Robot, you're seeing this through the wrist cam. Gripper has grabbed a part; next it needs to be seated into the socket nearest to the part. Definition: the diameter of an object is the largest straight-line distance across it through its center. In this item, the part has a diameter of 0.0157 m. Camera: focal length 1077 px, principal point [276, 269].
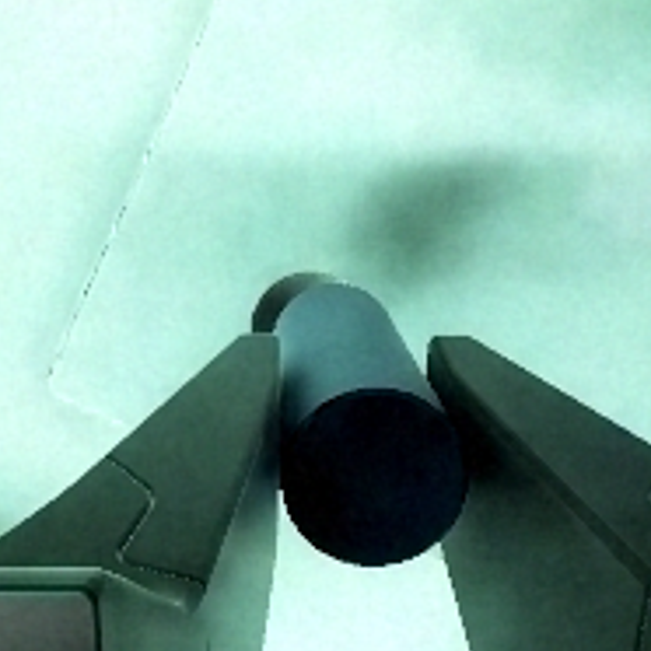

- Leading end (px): [333, 343]
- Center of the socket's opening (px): [310, 329]
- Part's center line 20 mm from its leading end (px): [346, 385]
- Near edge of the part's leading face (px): [319, 284]
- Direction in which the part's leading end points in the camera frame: [-0.02, -0.17, 0.99]
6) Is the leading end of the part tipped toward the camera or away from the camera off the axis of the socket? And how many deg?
3° away
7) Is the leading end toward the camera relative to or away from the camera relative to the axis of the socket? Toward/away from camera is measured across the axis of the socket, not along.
Toward
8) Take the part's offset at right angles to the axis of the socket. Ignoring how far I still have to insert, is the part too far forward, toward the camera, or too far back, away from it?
It's too far forward.
